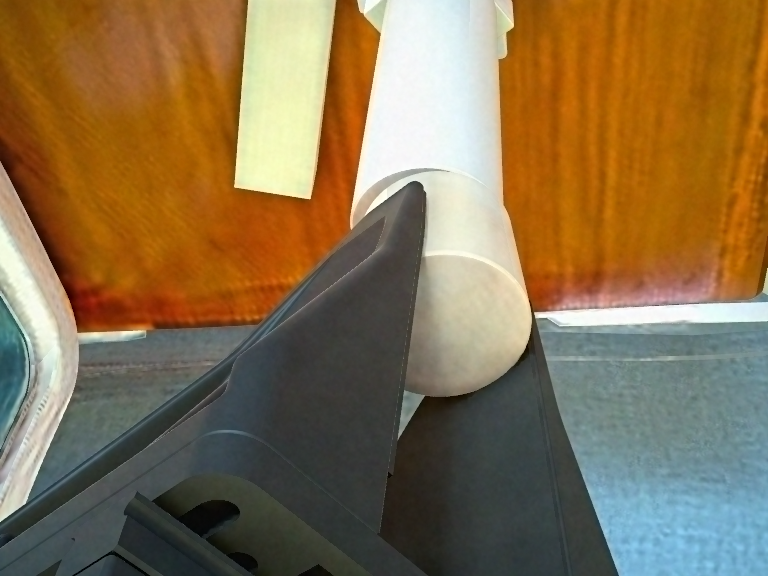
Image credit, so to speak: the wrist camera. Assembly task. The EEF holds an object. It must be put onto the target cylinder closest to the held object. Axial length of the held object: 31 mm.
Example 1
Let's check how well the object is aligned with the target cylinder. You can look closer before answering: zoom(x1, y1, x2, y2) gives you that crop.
zoom(210, 100, 600, 490)
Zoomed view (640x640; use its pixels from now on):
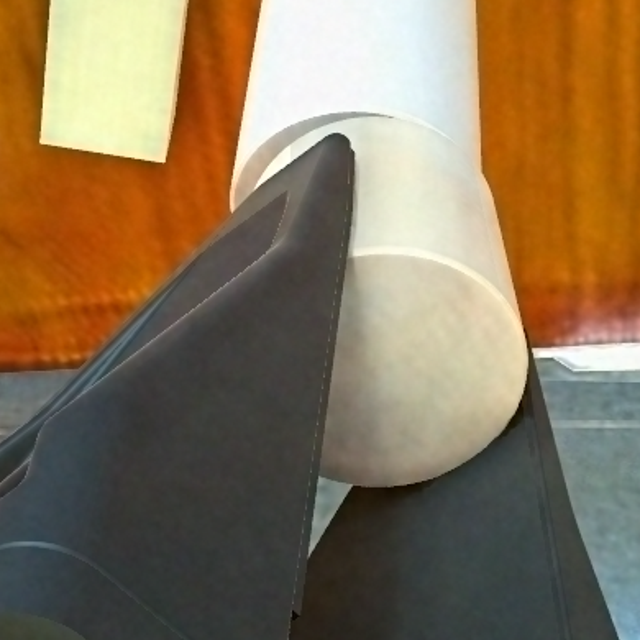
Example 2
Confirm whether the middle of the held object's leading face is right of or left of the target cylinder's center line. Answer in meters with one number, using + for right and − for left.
0.002
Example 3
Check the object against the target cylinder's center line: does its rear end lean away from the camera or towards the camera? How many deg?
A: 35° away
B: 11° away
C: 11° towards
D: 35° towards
C
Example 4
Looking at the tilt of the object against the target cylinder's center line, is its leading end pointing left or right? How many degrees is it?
Left, 4°
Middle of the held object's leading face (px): (370, 227)
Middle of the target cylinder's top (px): (355, 212)
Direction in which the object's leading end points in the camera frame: [0.00, -0.54, 0.84]
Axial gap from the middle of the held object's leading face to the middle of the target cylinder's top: 0.003 m
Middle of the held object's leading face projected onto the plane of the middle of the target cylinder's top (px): (370, 211)
